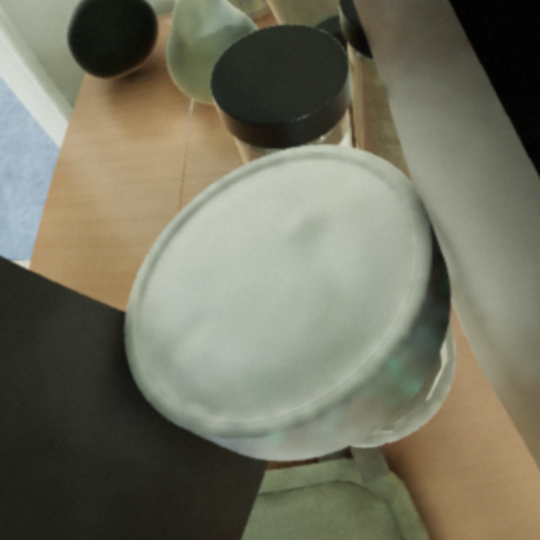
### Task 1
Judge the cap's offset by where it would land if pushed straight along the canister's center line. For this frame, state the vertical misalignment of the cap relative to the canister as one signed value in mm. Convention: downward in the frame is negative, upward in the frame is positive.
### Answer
-2 mm

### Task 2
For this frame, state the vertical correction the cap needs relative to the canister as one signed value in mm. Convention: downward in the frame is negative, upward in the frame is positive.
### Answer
+2 mm

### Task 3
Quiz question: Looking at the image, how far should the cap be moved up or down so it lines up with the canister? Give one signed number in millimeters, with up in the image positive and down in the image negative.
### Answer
+2 mm

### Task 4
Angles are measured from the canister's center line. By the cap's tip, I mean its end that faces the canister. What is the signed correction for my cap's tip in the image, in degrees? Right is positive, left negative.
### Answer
-16°

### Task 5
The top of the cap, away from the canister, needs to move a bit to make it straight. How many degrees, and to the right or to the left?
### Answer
16° to the right

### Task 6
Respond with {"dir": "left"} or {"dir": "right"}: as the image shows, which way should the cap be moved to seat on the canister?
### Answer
{"dir": "right"}

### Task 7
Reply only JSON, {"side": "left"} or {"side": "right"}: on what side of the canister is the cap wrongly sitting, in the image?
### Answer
{"side": "left"}

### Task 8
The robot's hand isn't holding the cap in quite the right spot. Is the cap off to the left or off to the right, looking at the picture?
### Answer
It's off to the left.

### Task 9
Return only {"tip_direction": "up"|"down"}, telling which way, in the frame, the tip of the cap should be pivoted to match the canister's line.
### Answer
{"tip_direction": "up"}
